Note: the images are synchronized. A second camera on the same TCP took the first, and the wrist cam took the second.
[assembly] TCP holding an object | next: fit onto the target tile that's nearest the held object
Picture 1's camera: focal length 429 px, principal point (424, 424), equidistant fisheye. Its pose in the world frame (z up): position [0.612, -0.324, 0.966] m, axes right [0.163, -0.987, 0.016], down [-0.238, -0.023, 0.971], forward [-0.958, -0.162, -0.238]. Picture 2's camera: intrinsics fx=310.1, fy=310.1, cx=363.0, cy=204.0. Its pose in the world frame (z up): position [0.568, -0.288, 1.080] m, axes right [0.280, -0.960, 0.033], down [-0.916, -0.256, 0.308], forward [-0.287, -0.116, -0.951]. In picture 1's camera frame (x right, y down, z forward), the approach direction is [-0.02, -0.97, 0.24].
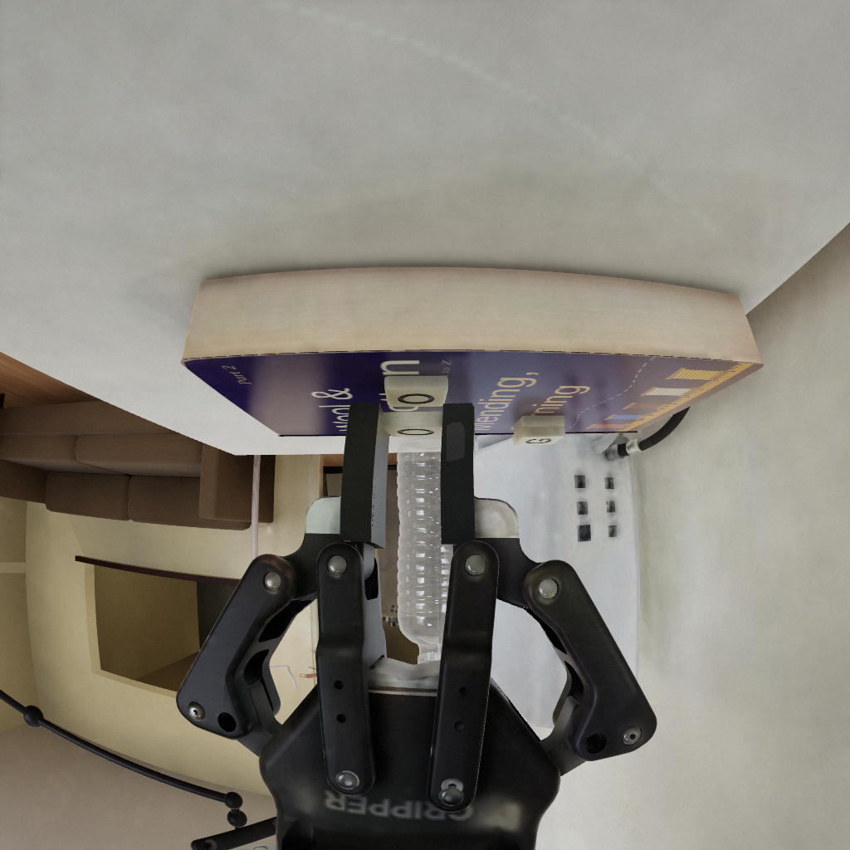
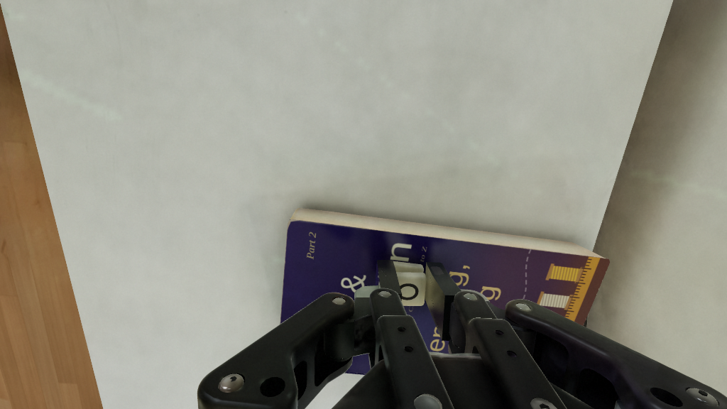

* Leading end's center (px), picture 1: (416, 418)
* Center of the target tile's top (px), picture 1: (416, 398)
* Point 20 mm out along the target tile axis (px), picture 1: (417, 461)
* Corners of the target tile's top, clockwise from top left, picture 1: (383, 389), (449, 388), (444, 407), (387, 407)
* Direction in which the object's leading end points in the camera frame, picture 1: [0.01, -0.98, 0.20]
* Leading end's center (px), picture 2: (406, 287)
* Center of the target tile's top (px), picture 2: (405, 281)
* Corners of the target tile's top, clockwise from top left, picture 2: (391, 264), (425, 268), (418, 297), (385, 293)
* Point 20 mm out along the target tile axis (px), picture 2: (411, 302)
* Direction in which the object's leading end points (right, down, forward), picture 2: [0.00, -0.35, 0.94]
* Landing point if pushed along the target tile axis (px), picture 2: (404, 280)
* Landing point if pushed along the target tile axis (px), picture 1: (415, 398)

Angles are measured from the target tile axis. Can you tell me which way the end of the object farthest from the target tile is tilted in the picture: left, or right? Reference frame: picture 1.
Left

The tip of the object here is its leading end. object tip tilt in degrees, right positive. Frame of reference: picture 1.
2

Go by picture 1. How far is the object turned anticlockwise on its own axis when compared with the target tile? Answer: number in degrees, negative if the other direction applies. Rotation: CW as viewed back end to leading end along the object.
8
